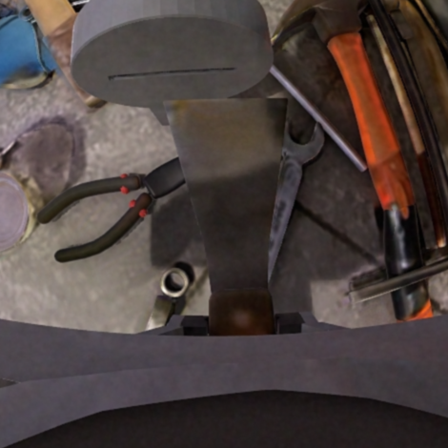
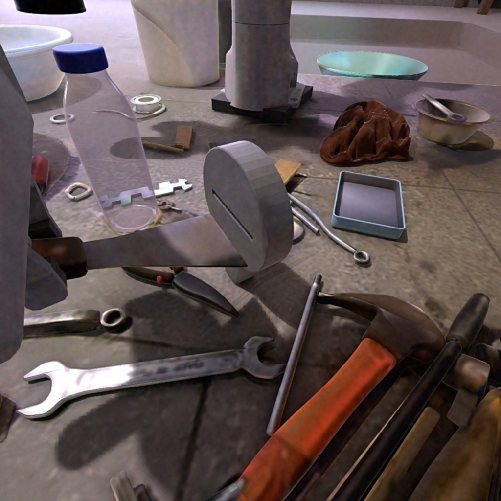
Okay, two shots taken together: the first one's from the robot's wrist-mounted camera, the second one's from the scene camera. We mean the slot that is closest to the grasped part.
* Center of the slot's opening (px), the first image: [172, 73]
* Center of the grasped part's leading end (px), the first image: [226, 98]
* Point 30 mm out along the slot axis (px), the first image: [175, 127]
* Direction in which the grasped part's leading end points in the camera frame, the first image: [-0.04, -0.91, 0.42]
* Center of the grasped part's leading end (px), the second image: [227, 237]
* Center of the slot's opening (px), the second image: [230, 213]
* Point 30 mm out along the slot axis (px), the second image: [197, 225]
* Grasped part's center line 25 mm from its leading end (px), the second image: [196, 241]
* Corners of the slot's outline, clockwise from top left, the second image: [212, 188], [252, 237], [252, 242], [212, 193]
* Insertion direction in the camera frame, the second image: [0.85, -0.36, 0.39]
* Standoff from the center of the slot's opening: 17.5 mm
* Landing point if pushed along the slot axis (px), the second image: [247, 230]
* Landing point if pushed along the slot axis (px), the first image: [222, 67]
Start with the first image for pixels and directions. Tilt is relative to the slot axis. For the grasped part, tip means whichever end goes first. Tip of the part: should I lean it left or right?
Left.
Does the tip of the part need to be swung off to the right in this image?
No.
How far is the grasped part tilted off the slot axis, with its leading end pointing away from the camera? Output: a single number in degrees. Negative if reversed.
16
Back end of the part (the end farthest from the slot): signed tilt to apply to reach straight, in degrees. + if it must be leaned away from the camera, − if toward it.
16°
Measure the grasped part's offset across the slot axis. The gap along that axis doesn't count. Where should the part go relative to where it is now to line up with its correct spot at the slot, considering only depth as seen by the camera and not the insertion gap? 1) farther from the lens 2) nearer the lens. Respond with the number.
1
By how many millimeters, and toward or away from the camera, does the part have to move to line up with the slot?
1.8 mm away from the camera.
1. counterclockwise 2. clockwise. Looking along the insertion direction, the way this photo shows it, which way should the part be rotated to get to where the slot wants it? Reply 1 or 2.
2
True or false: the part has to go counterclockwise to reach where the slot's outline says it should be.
False.
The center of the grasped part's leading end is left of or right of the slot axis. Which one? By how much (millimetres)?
26.1 mm right
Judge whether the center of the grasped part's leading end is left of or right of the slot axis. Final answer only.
Right
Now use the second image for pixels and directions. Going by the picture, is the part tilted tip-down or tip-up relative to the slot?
tip-down
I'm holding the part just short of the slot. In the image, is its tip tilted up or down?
Down
